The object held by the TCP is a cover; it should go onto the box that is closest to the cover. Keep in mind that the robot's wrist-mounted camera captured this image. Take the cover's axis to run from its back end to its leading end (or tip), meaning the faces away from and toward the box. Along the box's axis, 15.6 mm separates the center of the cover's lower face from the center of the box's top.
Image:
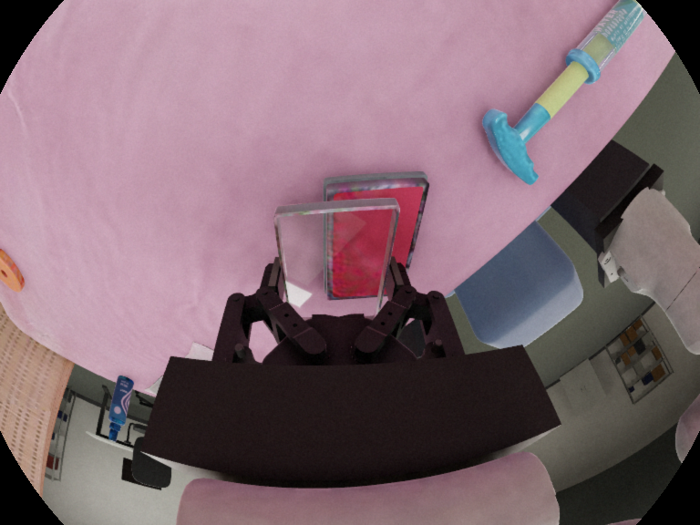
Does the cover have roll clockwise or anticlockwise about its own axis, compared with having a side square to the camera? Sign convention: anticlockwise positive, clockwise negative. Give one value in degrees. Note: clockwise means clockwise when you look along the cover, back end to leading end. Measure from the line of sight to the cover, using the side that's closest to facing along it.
-2

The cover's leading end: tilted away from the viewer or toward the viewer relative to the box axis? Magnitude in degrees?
Away, 1 degree

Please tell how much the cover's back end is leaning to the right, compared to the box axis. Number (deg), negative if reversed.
-3

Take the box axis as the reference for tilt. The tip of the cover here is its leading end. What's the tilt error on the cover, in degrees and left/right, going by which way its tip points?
3° right
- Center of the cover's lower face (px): (334, 270)
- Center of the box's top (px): (371, 250)
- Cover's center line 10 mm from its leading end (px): (334, 279)
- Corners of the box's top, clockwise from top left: (324, 184), (430, 184), (402, 295), (327, 301)
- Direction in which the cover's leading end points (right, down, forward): [-0.07, -0.68, 0.73]
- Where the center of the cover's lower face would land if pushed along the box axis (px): (332, 256)
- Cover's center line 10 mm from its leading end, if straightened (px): (335, 279)
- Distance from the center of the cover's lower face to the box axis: 32.6 mm
